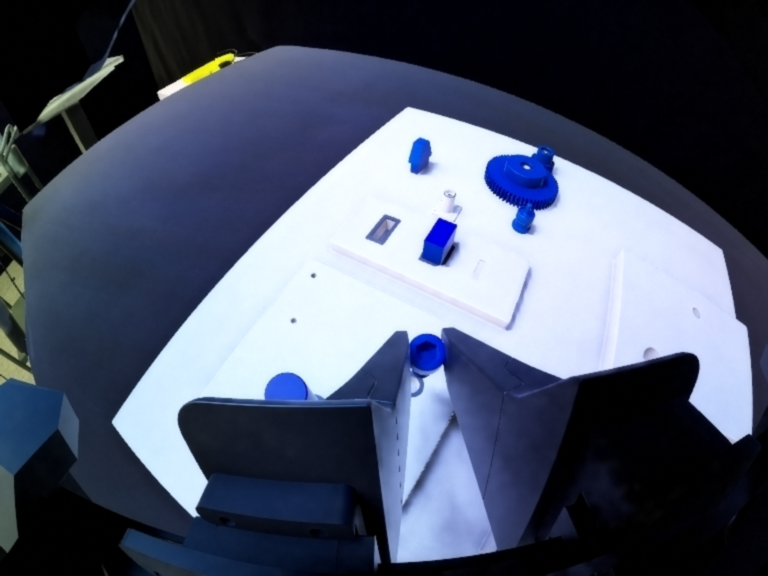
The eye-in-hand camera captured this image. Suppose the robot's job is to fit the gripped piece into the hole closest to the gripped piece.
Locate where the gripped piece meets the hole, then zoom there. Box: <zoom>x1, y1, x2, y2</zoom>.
<zoom>350, 330, 450, 430</zoom>
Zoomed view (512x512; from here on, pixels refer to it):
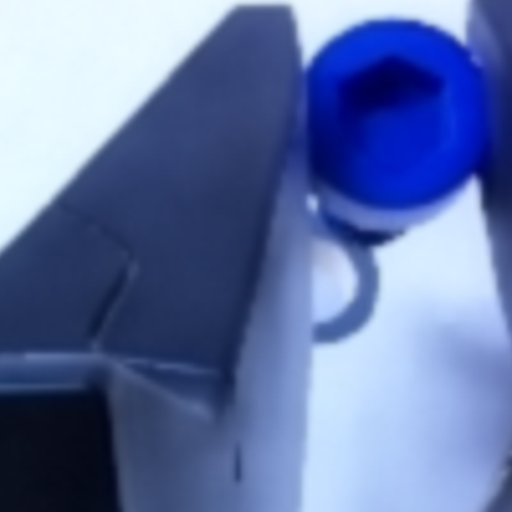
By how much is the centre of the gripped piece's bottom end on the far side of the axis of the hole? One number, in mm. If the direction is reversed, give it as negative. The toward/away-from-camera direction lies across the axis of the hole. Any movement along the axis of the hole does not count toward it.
-0.1
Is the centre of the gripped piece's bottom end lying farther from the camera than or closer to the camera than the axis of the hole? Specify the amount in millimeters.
0.1 mm closer
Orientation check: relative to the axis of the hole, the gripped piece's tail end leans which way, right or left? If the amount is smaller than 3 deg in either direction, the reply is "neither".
neither
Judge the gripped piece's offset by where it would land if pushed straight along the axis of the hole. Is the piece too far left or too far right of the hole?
right
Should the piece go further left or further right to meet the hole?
left
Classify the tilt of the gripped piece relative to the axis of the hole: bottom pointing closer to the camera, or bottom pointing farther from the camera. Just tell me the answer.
Farther
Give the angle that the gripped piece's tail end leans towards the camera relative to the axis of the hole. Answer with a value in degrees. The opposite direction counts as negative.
9
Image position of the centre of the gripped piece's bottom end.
(367, 198)
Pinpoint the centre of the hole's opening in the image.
(308, 278)
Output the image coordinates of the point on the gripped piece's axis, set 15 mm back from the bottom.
(380, 157)
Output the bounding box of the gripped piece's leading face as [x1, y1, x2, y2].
[316, 148, 418, 248]
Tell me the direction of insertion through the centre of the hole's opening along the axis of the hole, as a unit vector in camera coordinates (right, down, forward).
[0.01, 0.55, 0.83]
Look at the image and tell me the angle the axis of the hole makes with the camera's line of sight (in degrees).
17
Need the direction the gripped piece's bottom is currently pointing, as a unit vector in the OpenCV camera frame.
[0.05, 0.42, 0.90]
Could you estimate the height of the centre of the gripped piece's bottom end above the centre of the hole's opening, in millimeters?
24.8
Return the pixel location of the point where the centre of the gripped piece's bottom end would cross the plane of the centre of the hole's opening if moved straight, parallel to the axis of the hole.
(340, 287)
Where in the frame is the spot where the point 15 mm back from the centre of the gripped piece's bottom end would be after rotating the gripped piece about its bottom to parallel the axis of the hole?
(388, 126)
